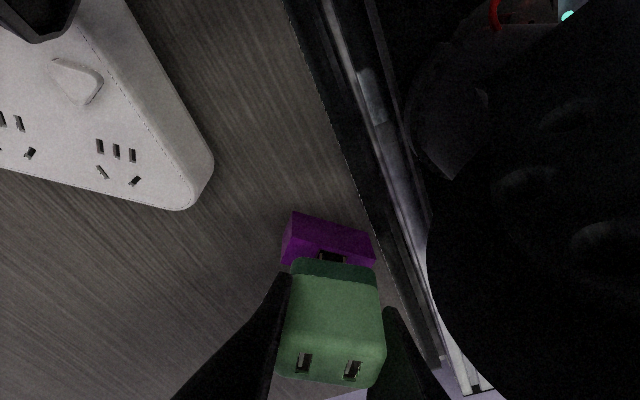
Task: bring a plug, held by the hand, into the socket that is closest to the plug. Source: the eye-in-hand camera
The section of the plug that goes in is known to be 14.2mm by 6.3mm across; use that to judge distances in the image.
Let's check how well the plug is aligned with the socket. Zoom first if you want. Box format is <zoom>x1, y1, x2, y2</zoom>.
<zoom>260, 220, 410, 370</zoom>
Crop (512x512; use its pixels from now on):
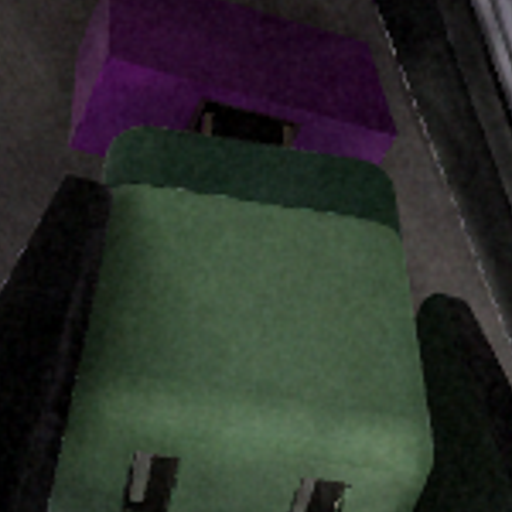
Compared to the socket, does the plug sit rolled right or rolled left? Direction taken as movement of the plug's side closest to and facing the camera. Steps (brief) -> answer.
Across its leading end, its midline runs from [201, 124] to [288, 138]
Matched to the socket, that would run from [203, 117] to [285, 145]
So it's rolled about 12° left
Answer: Left
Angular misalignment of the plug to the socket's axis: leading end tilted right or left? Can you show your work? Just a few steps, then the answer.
Leading end at [244, 131]
50 mm back along its center line: [234, 410]
If it were straight, that would be at [283, 414]
The difference has a component of 48.0 px left
At about 8.47 px/mm, that's 48.0 / 8.47 = 5.7 mm
Its back end leans asin(5.7 / 50) = 7° that way, so its leading end points right
Answer: Right
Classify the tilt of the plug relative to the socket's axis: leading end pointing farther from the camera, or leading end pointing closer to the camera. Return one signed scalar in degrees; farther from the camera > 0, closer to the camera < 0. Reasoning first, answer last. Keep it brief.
If it were straight, the plug would be seen about 41° from end-on
It's seen about 40° from end-on
Its back end leans 41 - 40 = 1° closer to the camera, so its leading end points farther from the camera
Answer: 1
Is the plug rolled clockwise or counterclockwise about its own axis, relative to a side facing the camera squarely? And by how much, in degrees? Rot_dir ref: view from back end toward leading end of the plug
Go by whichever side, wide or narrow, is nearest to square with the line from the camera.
Clockwise, 8 degrees
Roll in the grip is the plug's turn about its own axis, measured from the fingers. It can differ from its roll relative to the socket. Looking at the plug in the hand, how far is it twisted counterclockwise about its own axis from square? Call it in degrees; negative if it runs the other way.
12
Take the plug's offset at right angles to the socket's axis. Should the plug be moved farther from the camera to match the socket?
Yes
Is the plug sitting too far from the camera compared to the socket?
No
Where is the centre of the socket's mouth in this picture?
[242, 131]
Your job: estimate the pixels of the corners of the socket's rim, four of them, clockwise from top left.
[206, 100], [295, 124], [276, 159], [189, 137]
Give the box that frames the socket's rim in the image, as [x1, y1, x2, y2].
[189, 100, 295, 159]
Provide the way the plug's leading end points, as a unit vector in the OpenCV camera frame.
[0.06, -0.48, 0.87]
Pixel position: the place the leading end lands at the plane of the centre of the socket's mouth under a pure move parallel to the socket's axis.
[241, 104]
